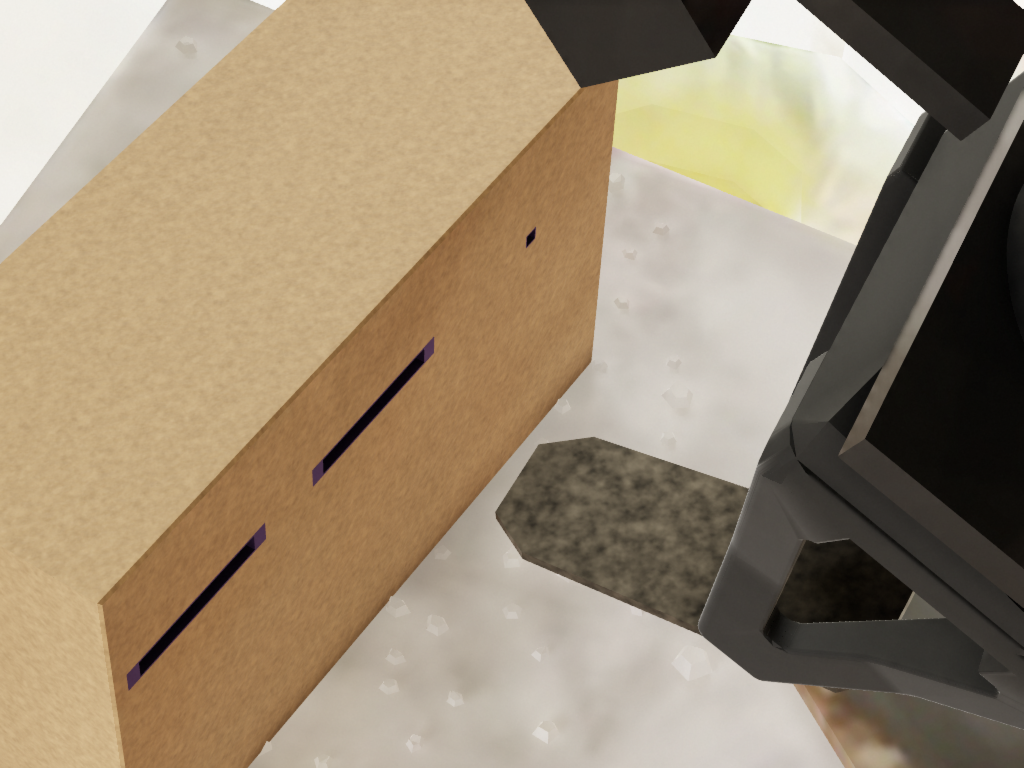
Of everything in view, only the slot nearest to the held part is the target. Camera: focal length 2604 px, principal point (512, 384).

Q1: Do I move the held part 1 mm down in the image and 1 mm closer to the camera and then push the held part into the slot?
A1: Not yet. That move goes the wrong way. Swing the held part's rear end 7 degrees down in the image, pivoting on its leading end. Twist it 4 degrees clockwise, as seen from its rear end. Move the held part 1 mm down in the image and 1 mm farther from the camera. Then push it straight in.
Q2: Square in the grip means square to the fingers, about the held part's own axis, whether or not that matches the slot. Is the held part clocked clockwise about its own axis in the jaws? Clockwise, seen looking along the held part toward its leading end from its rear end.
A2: no
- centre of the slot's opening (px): (374, 410)
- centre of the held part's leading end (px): (517, 481)
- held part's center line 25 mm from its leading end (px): (648, 530)
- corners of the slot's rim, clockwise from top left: (424, 348), (424, 362), (323, 473), (323, 459)
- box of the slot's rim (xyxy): [323, 348, 424, 473]
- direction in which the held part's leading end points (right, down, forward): [-0.88, -0.32, 0.35]
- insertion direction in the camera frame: [-0.84, -0.44, 0.32]
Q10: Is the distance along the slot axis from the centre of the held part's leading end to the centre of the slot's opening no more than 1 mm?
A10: no
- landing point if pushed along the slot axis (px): (374, 404)
